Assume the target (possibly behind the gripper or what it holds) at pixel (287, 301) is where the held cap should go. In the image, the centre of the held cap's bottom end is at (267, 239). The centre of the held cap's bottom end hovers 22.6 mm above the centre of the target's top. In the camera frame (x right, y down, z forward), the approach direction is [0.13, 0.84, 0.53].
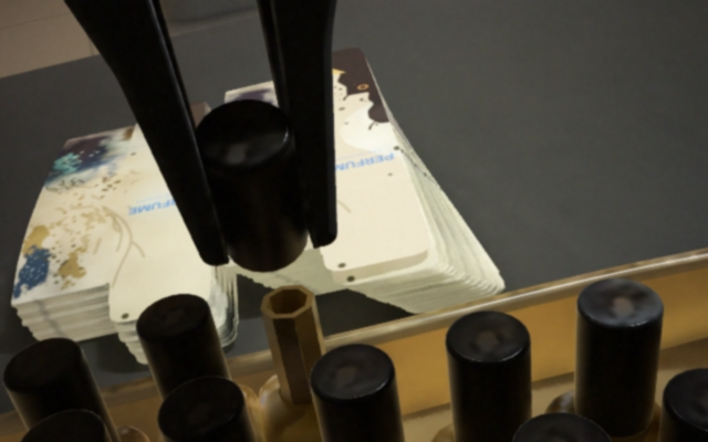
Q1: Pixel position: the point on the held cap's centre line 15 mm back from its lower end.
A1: (255, 189)
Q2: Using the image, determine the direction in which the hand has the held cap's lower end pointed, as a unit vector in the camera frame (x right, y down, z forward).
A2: [0.04, 0.59, 0.81]
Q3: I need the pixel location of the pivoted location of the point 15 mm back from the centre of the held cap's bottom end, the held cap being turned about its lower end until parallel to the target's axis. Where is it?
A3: (250, 169)
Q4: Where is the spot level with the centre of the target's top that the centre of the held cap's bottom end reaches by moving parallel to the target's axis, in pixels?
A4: (288, 331)
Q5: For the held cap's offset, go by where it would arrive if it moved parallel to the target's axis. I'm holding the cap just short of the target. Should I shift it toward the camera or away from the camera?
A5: I should shift it away from the camera.
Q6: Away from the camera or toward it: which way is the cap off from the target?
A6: toward
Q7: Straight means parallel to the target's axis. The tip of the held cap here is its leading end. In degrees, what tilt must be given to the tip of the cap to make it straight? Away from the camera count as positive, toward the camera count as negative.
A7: -22°
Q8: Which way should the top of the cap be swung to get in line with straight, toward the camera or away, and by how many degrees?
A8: Away from the camera, 22°
